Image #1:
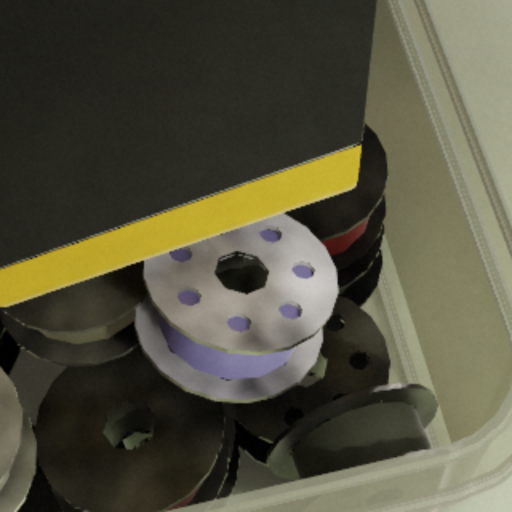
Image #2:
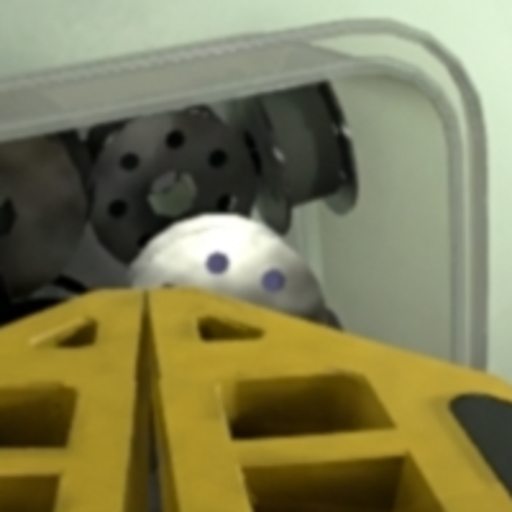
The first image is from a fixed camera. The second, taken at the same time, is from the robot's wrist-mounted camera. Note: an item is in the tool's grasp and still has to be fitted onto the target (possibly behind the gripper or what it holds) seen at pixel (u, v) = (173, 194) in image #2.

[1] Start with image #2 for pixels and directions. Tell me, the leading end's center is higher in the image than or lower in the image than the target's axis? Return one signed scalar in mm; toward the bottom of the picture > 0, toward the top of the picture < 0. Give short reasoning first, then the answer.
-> Leading end at [217, 308], target at [173, 194]
Gap along the axis ≈ 14.7 mm
Pushed straight on, it lands at [183, 255]
Its miss has a component of 62.0 px toward the bottom of the picture
Scale that way ≈ 7.68 px/mm
Offset = 62.0 / 7.68 = 8.1 mm
Answer: 8.1
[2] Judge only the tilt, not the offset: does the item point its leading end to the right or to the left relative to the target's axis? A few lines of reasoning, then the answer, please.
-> Leading end at [217, 308]
10 mm back along its center line: [227, 332]
If it were straight, that would be at [244, 352]
The difference has a component of 16.9 px to the left
At about 9.7 px/mm, that's 16.9 / 9.7 = 1.7 mm
Its tail end leans asin(1.7 / 10) = 10° that way, so its leading end points to the right
Answer: right
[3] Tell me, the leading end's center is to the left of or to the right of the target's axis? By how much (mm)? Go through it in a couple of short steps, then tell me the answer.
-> Leading end at [217, 308], target at [173, 194]
Gap along the axis ≈ 14.7 mm
Pushed straight on, it lands at [183, 255]
Its miss has a component of 10.5 px to the right
Scale that way ≈ 8.14 px/mm
Offset = 10.5 / 8.14 = 1.3 mm
Answer: right, 1.3 mm
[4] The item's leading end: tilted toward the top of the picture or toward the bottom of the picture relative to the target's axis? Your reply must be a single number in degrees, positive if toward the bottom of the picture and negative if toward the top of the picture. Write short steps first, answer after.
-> Leading end at [217, 308]
10 mm back along its center line: [227, 332]
If it were straight, that would be at [244, 352]
The difference has a component of 20.4 px toward the top of the picture
At about 8.69 px/mm, that's 20.4 / 8.69 = 2.3 mm
Its tail end leans asin(2.3 / 10) = 13° that way, so its leading end points toward the bottom of the picture
Answer: 13
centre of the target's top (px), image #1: [303, 364]
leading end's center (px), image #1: [229, 324]
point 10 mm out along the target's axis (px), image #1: [301, 325]
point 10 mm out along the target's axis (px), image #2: [194, 225]
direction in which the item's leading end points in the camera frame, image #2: [-0.07, 0.00, 1.00]
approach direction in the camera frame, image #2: [-0.25, -0.22, 0.94]
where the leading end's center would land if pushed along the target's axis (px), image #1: [237, 381]
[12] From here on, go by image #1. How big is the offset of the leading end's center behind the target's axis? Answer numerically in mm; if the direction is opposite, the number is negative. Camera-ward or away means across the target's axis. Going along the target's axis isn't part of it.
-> -1.4
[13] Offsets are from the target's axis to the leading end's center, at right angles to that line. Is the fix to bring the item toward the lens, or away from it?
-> Away from the lens, 1.4 mm.
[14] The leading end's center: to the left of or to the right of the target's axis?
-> left
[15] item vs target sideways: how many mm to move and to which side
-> 8.1 mm, right
